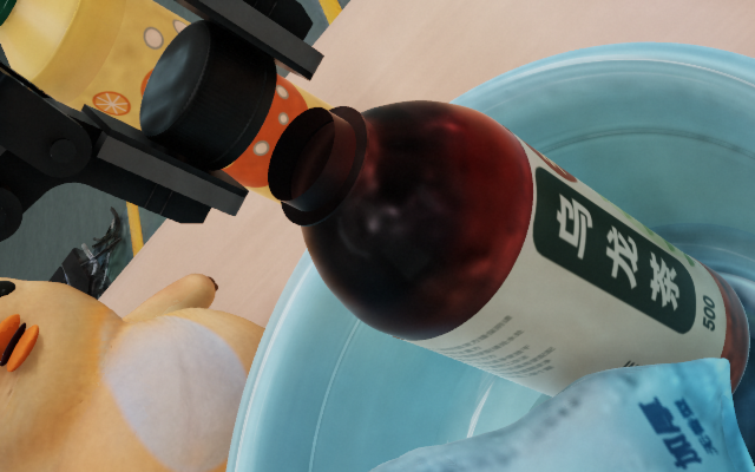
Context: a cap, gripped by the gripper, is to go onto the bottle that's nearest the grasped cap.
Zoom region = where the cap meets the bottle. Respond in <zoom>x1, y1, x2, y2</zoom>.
<zoom>130, 0, 440, 310</zoom>
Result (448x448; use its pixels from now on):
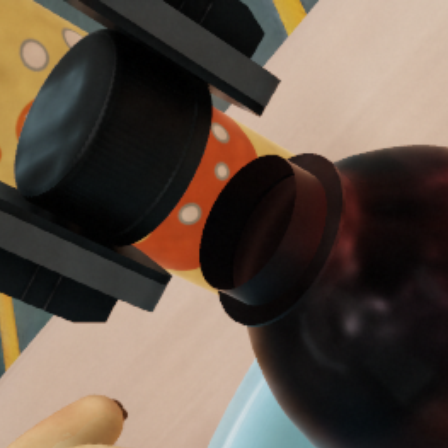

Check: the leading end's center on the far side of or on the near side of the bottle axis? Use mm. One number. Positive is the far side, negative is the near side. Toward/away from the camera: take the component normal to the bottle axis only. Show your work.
Leading end at (154, 160), bottle at (276, 237)
Gap along the axis ≈ 23.8 mm
Pushed straight on, it lands at (263, 218)
Its miss has a component of 19.9 px to the far side
Scale that way ≈ 3.12 px/mm
Offset = 19.9 / 3.12 = 6.4 mm
Final answer: 6.4
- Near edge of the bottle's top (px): (324, 263)
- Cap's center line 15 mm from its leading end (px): (76, 118)
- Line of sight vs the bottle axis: 57°
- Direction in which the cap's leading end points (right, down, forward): [0.72, 0.36, 0.60]
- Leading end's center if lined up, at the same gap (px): (165, 179)
